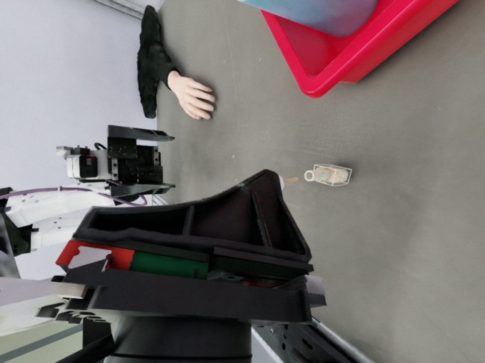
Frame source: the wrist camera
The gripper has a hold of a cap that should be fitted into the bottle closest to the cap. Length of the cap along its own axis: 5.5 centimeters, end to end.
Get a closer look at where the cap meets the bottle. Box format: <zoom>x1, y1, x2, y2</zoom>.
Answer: <zoom>250, 120, 350, 220</zoom>
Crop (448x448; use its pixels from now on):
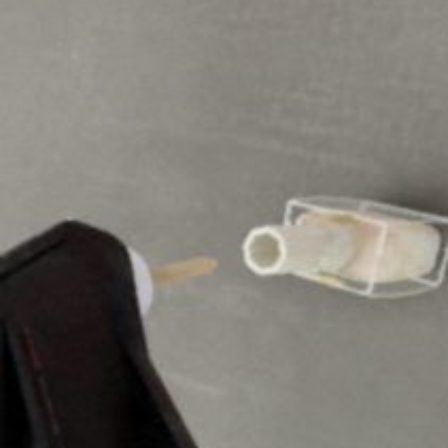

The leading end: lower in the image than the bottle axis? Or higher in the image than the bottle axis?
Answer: lower

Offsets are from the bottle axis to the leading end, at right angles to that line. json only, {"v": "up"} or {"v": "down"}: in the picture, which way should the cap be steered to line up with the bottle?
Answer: {"v": "up"}

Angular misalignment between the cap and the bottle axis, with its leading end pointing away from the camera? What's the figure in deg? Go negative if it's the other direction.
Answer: -3
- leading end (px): (212, 263)
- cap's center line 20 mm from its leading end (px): (148, 278)
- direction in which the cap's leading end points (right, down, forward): [0.80, -0.16, 0.58]
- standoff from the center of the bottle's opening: 0.0184 m
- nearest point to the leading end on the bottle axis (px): (214, 254)
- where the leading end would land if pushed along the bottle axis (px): (262, 259)
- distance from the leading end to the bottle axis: 0.0020 m
